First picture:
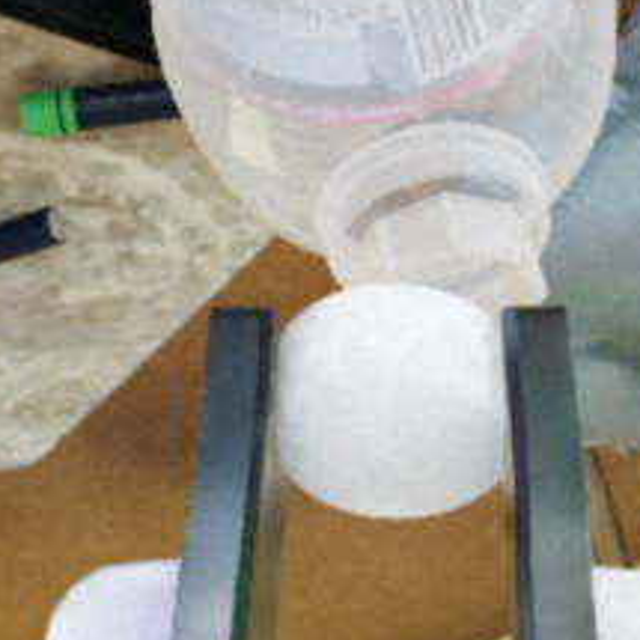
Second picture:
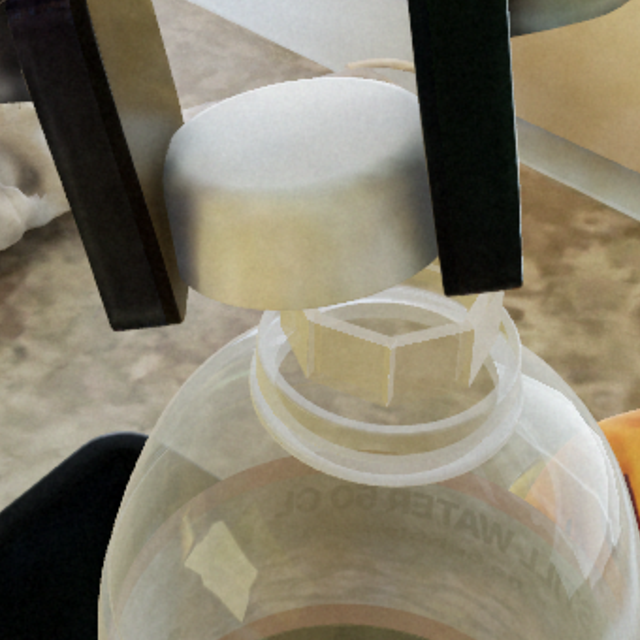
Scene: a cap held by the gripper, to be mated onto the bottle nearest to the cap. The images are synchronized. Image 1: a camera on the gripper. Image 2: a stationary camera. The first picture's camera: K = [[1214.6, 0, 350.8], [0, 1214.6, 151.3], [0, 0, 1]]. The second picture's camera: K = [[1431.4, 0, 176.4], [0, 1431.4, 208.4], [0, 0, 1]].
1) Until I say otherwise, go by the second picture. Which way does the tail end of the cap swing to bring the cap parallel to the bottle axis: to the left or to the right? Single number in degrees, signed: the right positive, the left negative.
9.7
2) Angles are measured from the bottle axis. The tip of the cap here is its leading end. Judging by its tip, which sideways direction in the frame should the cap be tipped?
Left
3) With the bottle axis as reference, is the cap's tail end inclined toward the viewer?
no
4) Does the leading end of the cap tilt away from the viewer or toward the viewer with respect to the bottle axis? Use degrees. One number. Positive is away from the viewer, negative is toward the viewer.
-9.2
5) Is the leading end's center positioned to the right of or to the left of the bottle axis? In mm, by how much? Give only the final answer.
7.7 mm left
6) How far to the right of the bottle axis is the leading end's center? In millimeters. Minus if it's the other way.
-7.7
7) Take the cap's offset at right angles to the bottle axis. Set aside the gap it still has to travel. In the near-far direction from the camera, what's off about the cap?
It's too near the camera.
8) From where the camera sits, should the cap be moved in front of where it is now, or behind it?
behind
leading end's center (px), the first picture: (394, 369)
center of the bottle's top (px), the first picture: (453, 306)
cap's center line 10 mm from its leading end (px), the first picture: (392, 443)
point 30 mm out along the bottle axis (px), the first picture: (512, 561)
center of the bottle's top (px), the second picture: (392, 271)
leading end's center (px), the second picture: (312, 234)
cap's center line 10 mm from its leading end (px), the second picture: (296, 139)
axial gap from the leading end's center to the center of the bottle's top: 5.9 mm
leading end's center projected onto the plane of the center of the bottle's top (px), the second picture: (311, 282)
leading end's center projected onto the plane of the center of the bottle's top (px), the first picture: (386, 325)
